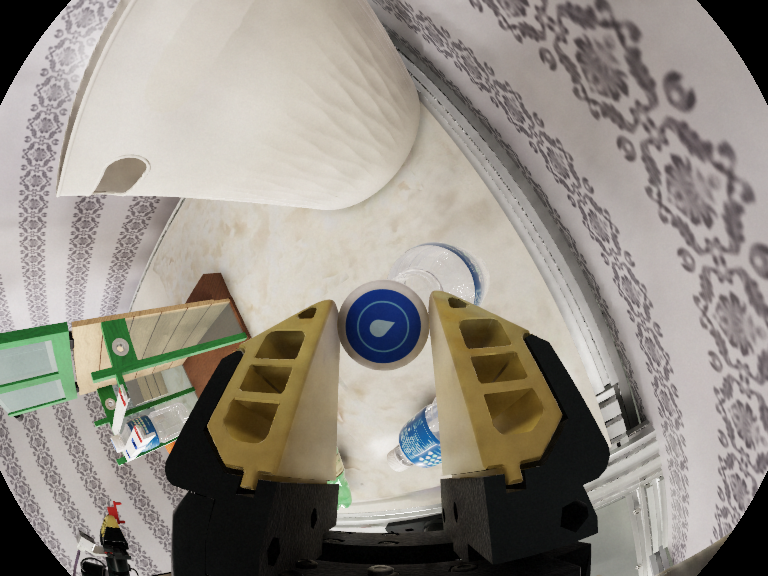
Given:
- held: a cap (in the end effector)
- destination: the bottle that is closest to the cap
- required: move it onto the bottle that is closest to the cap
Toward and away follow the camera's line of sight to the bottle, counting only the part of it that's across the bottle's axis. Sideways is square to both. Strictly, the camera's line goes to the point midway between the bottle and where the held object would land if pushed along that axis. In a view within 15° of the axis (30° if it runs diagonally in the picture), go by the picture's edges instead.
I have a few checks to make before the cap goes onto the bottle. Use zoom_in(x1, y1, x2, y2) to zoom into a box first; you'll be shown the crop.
zoom_in(320, 250, 480, 410)
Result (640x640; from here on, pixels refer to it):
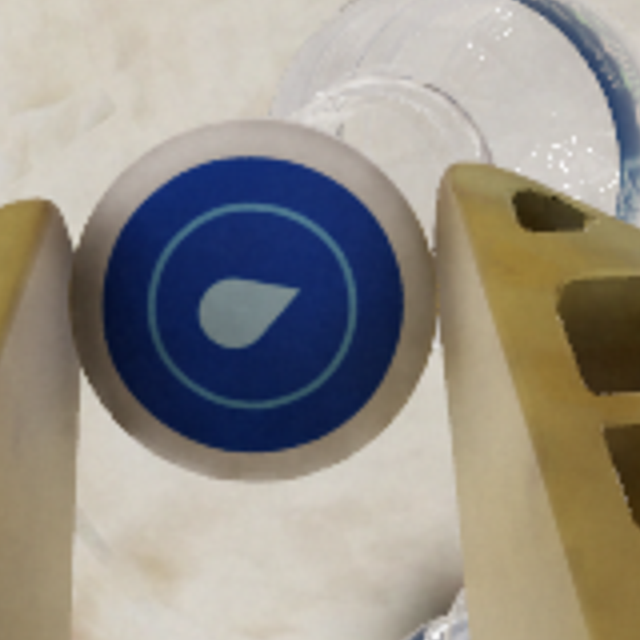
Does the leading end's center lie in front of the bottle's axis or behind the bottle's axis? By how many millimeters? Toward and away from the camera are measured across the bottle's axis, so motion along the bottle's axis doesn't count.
in front, 3 mm
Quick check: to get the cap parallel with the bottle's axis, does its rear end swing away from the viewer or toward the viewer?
away
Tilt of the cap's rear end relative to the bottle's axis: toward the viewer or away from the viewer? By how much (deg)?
toward, 22°
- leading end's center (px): (258, 283)
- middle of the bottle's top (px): (345, 204)
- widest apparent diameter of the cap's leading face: 331 px
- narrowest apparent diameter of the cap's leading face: 326 px
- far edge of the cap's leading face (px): (110, 352)
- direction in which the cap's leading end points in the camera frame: [0.03, -0.01, 1.00]
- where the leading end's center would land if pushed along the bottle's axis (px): (379, 224)
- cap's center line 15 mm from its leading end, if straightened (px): (183, 318)
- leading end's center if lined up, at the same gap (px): (214, 256)
